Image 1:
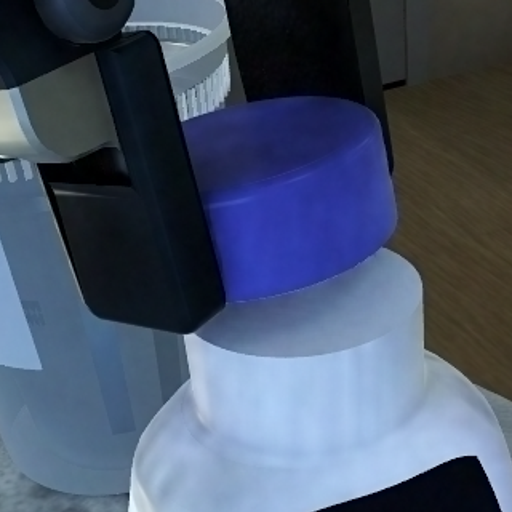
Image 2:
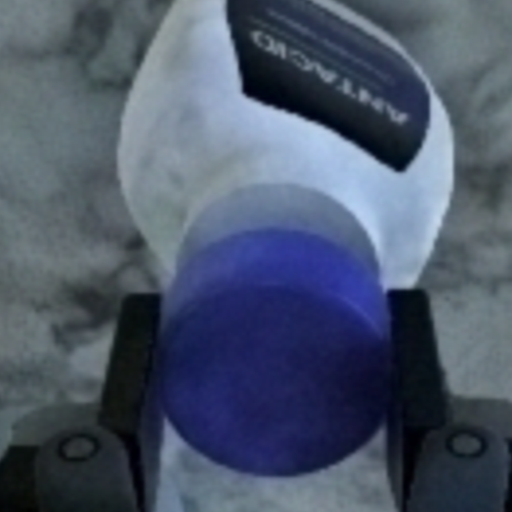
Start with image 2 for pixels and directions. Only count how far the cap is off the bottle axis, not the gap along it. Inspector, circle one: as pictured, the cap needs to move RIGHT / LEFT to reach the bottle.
Left

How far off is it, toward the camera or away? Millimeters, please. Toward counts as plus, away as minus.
-6.1 mm

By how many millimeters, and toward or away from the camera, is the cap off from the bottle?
6.1 mm away from the camera.

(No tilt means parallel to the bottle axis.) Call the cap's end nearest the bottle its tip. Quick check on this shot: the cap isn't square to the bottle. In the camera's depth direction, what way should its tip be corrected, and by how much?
Away from the camera, 5.1°

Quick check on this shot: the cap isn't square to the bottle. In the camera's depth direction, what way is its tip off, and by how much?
Toward the camera, 5.1°

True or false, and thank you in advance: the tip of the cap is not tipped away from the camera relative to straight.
True
